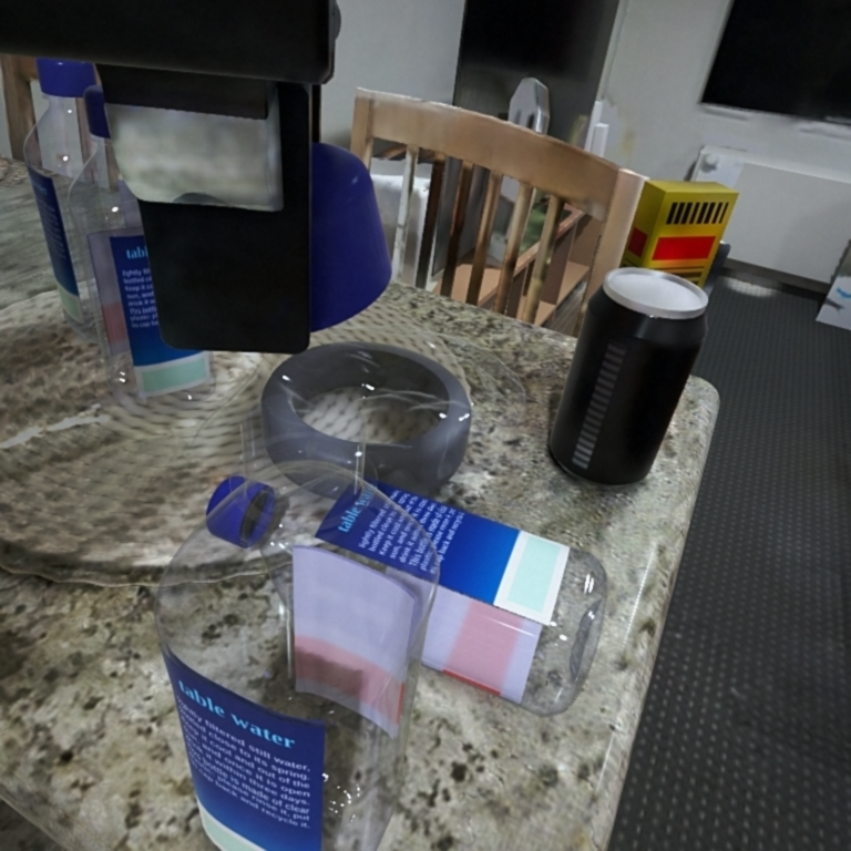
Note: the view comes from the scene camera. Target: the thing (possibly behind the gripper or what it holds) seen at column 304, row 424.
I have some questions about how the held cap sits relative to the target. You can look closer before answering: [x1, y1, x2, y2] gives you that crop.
[150, 210, 490, 550]
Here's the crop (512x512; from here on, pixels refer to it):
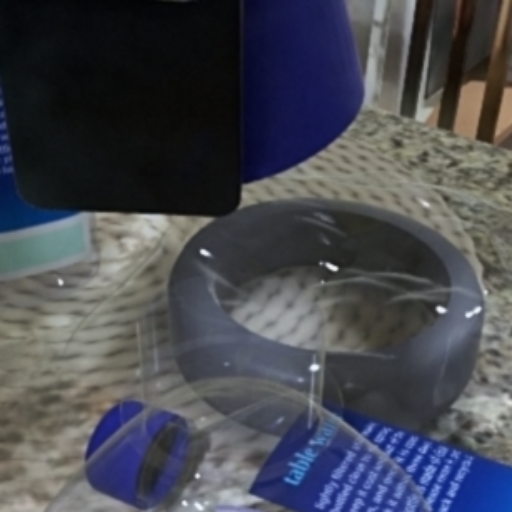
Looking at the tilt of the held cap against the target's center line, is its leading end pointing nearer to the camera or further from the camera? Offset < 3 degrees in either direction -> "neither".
further
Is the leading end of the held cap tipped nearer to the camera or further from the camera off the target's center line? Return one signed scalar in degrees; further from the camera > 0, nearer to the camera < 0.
+6
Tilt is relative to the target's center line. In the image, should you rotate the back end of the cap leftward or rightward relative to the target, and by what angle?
Rightward, 15°
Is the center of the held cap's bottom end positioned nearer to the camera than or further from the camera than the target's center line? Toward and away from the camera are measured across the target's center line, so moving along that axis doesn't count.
nearer
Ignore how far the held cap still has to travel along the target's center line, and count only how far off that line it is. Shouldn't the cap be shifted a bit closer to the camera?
No
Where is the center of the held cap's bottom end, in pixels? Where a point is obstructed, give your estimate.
(233, 113)
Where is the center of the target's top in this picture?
(233, 323)
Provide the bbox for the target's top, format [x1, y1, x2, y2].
[137, 272, 325, 383]
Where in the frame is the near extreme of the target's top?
(233, 384)
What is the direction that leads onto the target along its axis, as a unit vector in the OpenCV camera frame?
[-0.11, 0.80, 0.58]
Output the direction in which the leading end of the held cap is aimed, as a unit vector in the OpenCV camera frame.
[0.14, 0.71, 0.69]
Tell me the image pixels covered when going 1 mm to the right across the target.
7.4
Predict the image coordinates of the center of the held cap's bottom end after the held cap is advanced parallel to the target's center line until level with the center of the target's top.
(234, 330)
